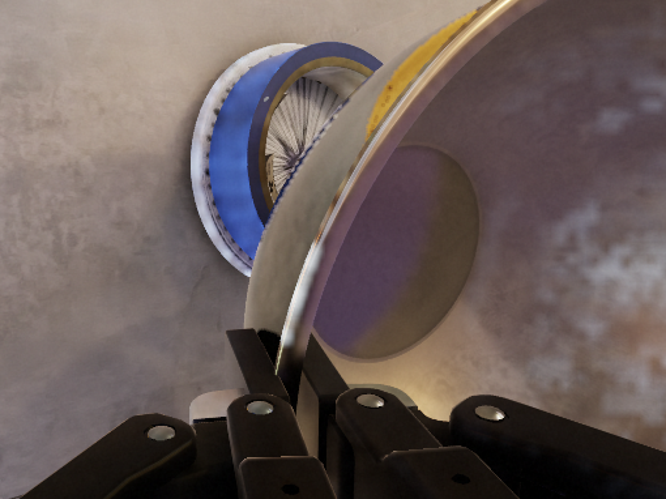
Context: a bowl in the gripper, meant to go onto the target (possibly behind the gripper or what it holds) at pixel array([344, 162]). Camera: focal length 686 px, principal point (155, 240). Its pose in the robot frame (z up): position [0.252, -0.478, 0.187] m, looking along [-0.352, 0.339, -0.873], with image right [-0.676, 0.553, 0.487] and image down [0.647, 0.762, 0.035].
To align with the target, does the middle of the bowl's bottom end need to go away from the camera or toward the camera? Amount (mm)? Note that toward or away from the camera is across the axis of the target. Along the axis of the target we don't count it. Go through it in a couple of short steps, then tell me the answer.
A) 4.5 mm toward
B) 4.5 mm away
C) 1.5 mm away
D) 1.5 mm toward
Leading end at (393, 255), target at (344, 162)
Gap along the axis ≈ 29.0 mm
Pushed straight on, it lands at (335, 251)
Its miss has a component of 8.4 px toward the camera
Scale that way ≈ 1.88 px/mm
Offset = 8.4 / 1.88 = 4.5 mm
Answer: B
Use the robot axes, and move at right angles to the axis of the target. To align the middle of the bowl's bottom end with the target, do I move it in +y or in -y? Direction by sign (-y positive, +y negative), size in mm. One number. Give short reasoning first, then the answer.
Move down in the image ≈ -35.1 mm, along [0.62, 0.78, 0.00]
Move away from the camera ≈ 4.5 mm, along [-0.78, 0.62, 0.00]
y: -35.1 × 0.78 + 4.5 × 0.62 = -24.6 mm
Answer: 24.6
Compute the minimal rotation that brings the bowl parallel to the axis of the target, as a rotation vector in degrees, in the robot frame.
[8, -13, 0]
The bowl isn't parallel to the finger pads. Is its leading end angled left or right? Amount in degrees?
left, 21°
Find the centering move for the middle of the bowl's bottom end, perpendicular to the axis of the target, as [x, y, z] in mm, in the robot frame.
[-25.4, -24.7, 0.0]
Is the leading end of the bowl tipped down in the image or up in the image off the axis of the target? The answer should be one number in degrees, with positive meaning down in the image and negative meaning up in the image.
-14
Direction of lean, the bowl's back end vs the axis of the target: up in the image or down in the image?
down
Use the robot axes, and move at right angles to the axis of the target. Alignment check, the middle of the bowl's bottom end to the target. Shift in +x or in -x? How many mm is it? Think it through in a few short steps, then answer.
Move down in the image ≈ -35.1 mm, along [0.62, 0.78, 0.00]
Move away from the camera ≈ 4.5 mm, along [-0.78, 0.62, 0.00]
x: -35.1 × 0.62 + 4.5 × -0.78 = -25.3 mm
Answer: -x, 25.3 mm
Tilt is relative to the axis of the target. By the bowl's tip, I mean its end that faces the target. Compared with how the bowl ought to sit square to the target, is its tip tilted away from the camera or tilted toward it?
Away from the camera
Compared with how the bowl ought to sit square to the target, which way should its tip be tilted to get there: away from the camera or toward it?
Toward it
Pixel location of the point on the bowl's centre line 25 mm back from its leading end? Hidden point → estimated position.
(447, 278)
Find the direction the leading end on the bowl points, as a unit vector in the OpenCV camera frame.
[-0.40, -0.28, 0.87]
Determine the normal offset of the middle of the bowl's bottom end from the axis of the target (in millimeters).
35.4 mm
